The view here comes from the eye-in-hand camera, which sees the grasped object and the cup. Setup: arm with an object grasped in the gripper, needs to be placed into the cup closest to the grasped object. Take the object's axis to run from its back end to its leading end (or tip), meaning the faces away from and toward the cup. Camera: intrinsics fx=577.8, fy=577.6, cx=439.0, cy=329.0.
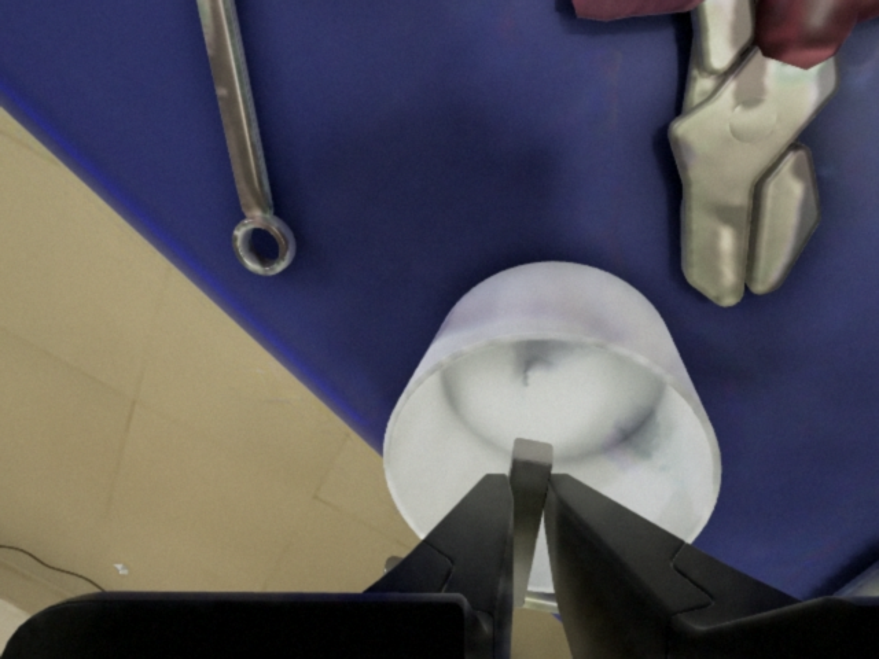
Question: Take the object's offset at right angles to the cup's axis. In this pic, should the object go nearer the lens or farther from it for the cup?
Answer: Nearer
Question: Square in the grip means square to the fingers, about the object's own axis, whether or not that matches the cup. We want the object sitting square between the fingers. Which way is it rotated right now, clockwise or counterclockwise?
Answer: Right now it's rotated clockwise, by 8°.
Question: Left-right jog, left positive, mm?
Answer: -3.5 mm
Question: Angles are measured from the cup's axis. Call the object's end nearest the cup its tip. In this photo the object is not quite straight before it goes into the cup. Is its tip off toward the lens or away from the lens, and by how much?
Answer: Away from the lens, 6°
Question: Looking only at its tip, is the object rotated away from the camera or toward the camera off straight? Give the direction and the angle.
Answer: Away from the camera, 6°
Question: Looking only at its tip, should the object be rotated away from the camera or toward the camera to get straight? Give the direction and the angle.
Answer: Toward the camera, 6°
